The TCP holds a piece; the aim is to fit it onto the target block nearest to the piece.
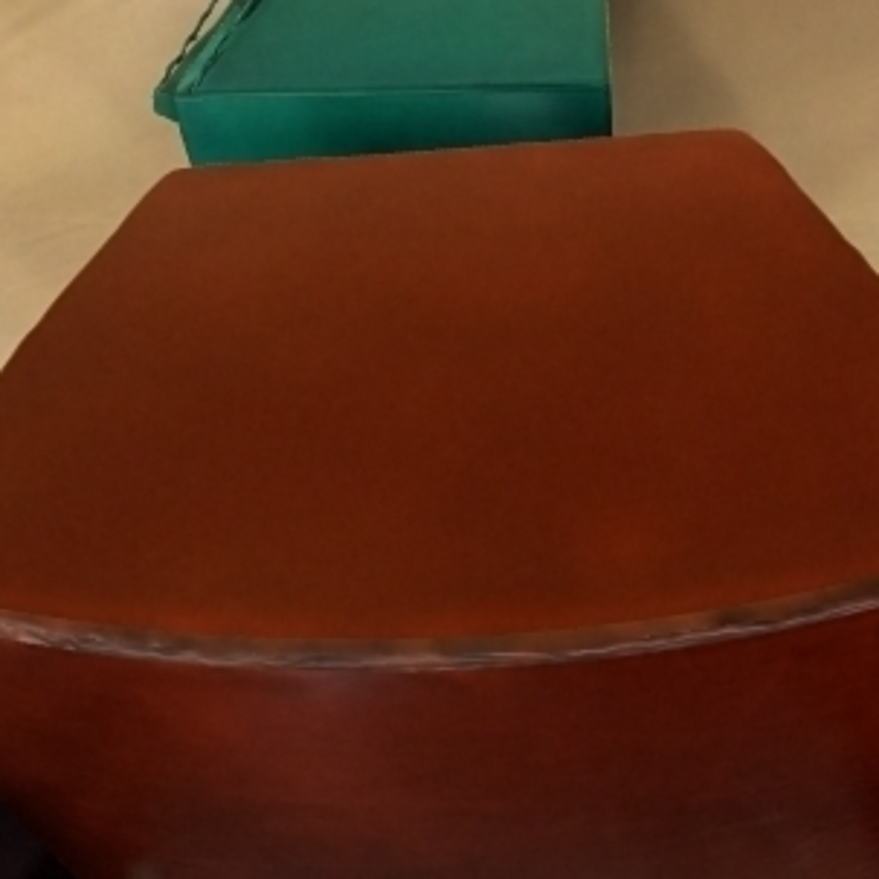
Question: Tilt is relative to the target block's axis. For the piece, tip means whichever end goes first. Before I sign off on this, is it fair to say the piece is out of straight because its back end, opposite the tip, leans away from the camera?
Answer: No
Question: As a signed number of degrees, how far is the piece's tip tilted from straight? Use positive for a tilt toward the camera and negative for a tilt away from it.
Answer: -15.6°
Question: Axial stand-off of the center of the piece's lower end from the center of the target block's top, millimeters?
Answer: 14.8 mm
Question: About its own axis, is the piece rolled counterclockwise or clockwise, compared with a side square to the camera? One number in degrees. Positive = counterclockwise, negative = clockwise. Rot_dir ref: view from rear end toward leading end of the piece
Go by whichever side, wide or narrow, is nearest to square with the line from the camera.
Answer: 3.3
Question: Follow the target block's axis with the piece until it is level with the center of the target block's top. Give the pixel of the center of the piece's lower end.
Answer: (488,282)
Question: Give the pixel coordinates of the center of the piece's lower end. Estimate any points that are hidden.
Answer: (474,388)
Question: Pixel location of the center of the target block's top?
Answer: (399,264)
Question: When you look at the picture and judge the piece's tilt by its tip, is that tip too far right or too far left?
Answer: The tip is too far left.
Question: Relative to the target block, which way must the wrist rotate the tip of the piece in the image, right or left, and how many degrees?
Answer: Right, 4.2 degrees
